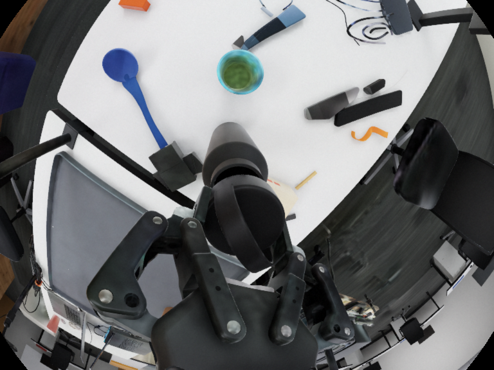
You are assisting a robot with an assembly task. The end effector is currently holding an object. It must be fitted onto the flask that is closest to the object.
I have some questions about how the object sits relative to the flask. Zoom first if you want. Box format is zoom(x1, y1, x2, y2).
zoom(130, 120, 320, 310)
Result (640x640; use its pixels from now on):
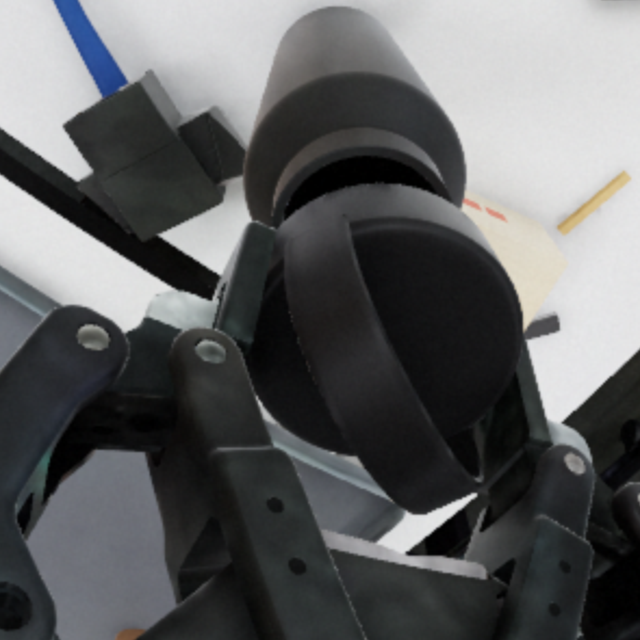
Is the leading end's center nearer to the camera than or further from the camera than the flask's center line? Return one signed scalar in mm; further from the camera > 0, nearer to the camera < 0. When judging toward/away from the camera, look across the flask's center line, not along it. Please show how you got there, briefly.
Leading end at [376, 302], flask at [364, 234]
Gap along the axis ≈ 31.0 mm
Pushed straight on, it lands at [366, 242]
Its miss has a component of 8.3 px further from the camera
Scale that way ≈ 3.2 px/mm
Offset = 8.3 / 3.2 = 2.6 mm
Final answer: 2.6
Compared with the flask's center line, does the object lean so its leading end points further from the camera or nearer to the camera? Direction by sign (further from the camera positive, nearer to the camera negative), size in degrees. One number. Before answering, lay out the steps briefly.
If it were straight, the object would be seen about 33° from end-on
It's seen about 29° from end-on
Its tail end leans 33 - 29 = 4° nearer to the camera, so its leading end points further from the camera
Final answer: 4
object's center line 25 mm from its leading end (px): [387, 360]
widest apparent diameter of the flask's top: 187 px
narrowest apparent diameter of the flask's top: 165 px
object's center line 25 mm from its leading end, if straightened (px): [387, 366]
